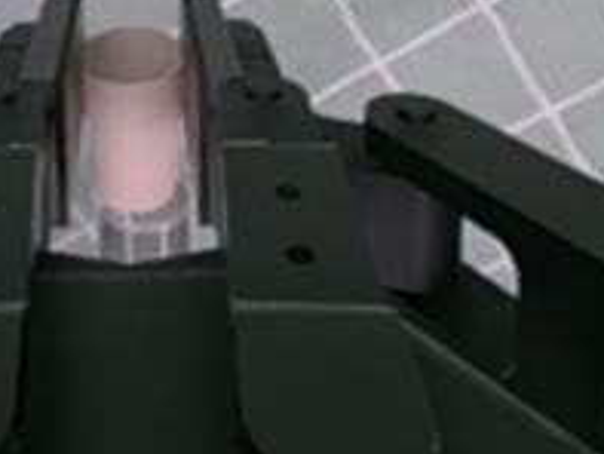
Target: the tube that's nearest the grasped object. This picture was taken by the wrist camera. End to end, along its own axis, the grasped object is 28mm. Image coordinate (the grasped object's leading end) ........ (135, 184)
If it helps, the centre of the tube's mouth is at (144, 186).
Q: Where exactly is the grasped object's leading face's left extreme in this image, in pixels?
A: (93, 185)
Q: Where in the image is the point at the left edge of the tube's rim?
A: (98, 187)
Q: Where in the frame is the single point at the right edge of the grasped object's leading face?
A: (176, 183)
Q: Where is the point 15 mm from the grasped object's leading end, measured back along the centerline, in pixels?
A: (133, 114)
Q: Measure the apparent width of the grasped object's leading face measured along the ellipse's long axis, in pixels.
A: 83
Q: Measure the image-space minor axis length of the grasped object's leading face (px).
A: 60
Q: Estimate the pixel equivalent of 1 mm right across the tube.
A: 5.3
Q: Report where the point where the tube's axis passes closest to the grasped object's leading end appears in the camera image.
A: (144, 183)
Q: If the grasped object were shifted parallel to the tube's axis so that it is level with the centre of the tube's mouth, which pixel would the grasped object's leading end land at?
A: (135, 188)
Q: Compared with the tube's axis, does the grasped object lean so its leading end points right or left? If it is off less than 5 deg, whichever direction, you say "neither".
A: neither
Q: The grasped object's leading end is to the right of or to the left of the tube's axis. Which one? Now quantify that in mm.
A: 1.8 mm left
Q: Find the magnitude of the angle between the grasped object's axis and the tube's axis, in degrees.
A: 1
